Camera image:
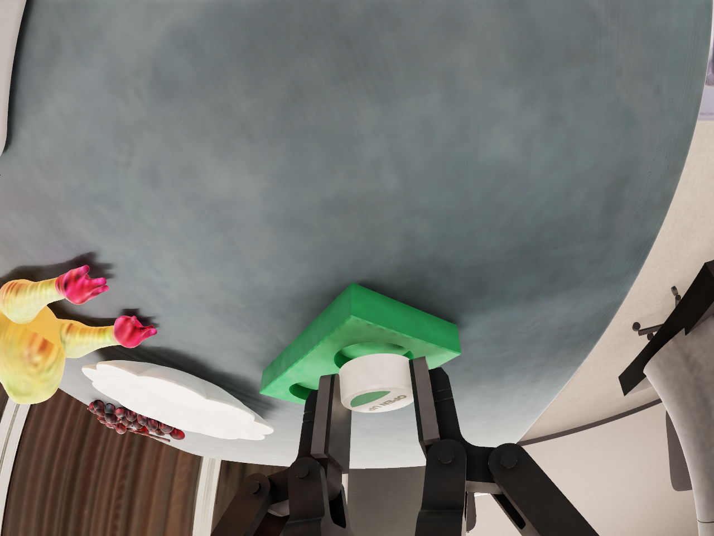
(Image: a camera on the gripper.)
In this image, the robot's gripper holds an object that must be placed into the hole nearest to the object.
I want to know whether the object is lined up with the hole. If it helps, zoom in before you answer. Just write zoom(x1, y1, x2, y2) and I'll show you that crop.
zoom(270, 260, 450, 440)
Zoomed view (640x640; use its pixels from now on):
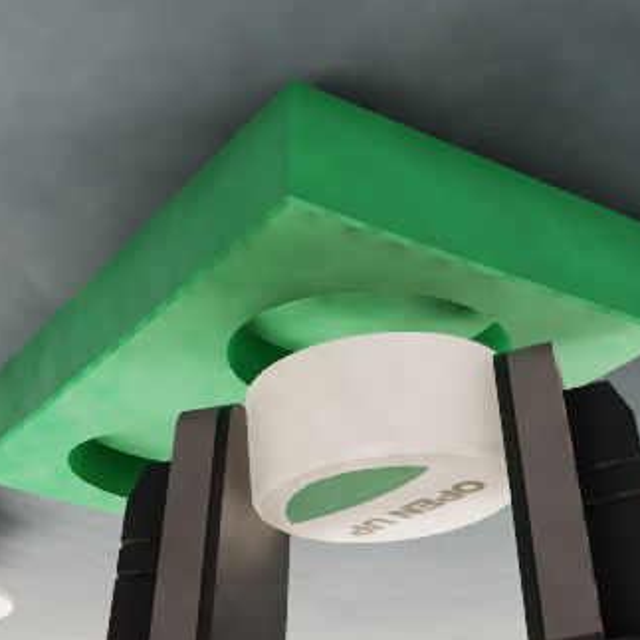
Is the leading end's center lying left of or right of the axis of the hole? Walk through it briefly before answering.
Leading end at (379, 393), hole at (369, 359)
Gap along the axis ≈ 8.9 mm
Pushed straight in, it lands at (378, 327)
Its miss has a component of 9.5 px right
Scale that way ≈ 7.96 px/mm
Offset = 9.5 / 7.96 = 1.2 mm
So: Right
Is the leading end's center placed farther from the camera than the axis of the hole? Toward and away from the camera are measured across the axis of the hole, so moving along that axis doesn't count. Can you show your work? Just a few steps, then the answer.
Leading end at (379, 393), hole at (369, 359)
Gap along the axis ≈ 8.9 mm
Pushed straight in, it lands at (378, 327)
Its miss has a component of 31.9 px closer to the camera
Scale that way ≈ 3.49 px/mm
Offset = 31.9 / 3.49 = 9.1 mm
So: No
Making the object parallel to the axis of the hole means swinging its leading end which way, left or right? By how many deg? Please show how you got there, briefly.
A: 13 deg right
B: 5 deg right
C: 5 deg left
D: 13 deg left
Leading end at (379, 393)
10 mm back along its center line: (387, 471)
If it were straight, that would be at (380, 472)
The difference has a component of 7.0 px right
At about 8.75 px/mm, that's 7.0 / 8.75 = 0.8 mm
Its rear end leans asin(0.8 / 10) = 5° that way, so its leading end points left
So: B
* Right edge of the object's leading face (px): (511, 380)
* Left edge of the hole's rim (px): (227, 359)
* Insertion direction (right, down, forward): [0.02, -0.75, 0.66]
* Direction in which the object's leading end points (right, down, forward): [-0.06, -0.73, 0.68]
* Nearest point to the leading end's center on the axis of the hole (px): (369, 422)
